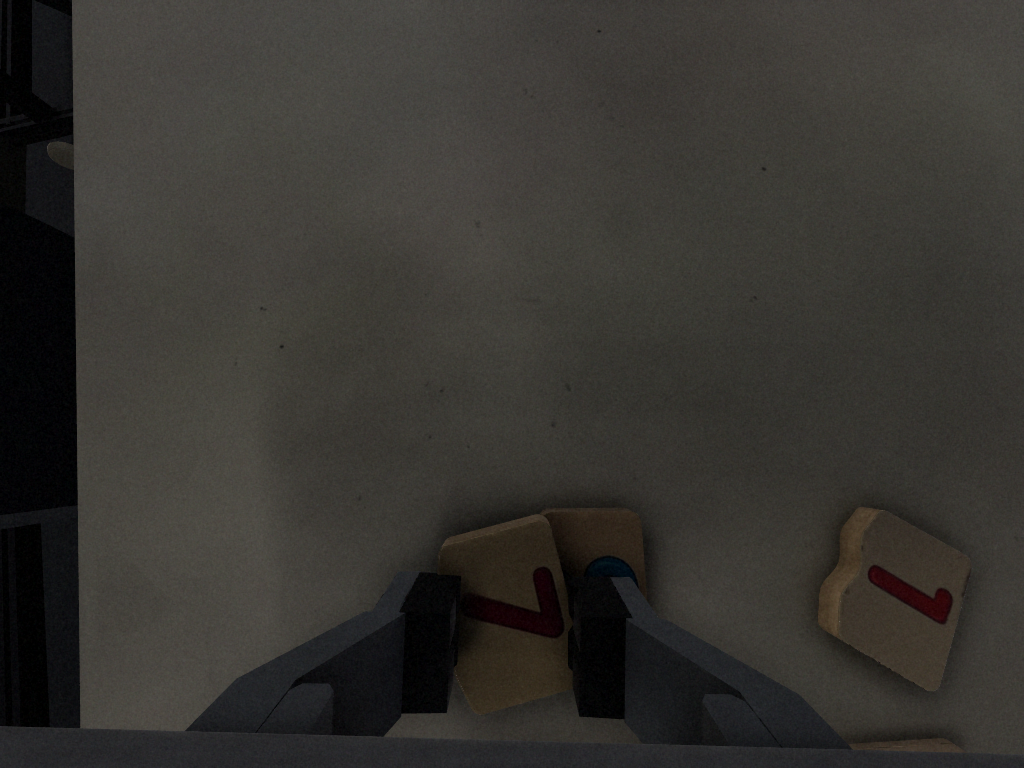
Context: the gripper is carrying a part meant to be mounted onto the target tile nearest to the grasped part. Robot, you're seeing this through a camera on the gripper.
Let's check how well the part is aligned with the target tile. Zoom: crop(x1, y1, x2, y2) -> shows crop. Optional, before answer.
crop(220, 218, 770, 768)
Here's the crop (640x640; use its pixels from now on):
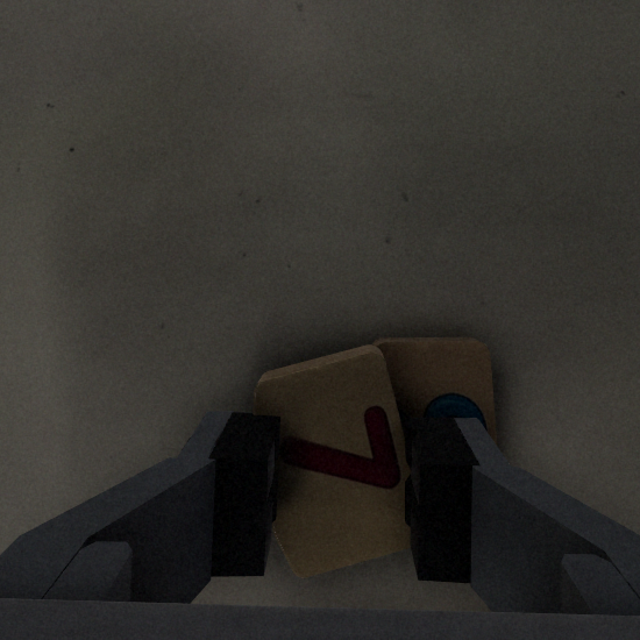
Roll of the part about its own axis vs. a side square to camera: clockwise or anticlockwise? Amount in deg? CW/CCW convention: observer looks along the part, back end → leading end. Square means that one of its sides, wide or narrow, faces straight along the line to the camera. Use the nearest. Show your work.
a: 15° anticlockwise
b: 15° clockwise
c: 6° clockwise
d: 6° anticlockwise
Across its leading end, its midline runs from (267, 464) to (401, 428)
Square to the camera, that would run from (266, 445) to (404, 447)
So it's rolled about 15° anticlockwise
=> a
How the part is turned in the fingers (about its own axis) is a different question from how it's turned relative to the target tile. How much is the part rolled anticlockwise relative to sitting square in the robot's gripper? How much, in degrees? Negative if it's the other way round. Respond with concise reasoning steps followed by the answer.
Across its leading end, its midline runs from (267, 464) to (401, 428)
Square in the fingers, that would run from (266, 444) to (404, 448)
So it's rolled about 16° anticlockwise
=> 16
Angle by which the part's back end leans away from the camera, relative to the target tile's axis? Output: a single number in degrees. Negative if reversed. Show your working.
If it were straight, the part would be seen about 22° from end-on
It's seen about 27° from end-on
Its back end leans 27 - 22 = 5° further from the camera, so its leading end points nearer to the camera
=> 5
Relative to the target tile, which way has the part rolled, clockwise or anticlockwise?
anticlockwise
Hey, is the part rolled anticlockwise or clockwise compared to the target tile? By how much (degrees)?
14° anticlockwise
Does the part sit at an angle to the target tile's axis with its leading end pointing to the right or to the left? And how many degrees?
2° right
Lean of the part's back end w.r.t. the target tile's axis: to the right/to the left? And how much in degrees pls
2° left
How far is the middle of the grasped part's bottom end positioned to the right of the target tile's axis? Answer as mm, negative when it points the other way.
-20.6
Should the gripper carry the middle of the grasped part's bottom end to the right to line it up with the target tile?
yes
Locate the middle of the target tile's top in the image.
(432, 428)
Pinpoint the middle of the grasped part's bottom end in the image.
(335, 446)
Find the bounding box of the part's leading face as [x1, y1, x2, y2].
[248, 341, 425, 558]
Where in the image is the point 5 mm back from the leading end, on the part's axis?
(334, 460)
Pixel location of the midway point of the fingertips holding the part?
(341, 446)
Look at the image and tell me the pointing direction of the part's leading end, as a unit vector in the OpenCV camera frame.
[0.00, 0.12, 0.99]
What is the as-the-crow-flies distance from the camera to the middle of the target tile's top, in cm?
10.0 cm
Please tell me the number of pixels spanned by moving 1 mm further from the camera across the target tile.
5.1
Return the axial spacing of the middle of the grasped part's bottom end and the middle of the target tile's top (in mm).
4.2
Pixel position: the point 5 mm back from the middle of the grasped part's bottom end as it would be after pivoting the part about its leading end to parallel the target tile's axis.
(335, 458)
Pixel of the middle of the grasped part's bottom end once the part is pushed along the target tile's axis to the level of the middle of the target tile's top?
(334, 437)
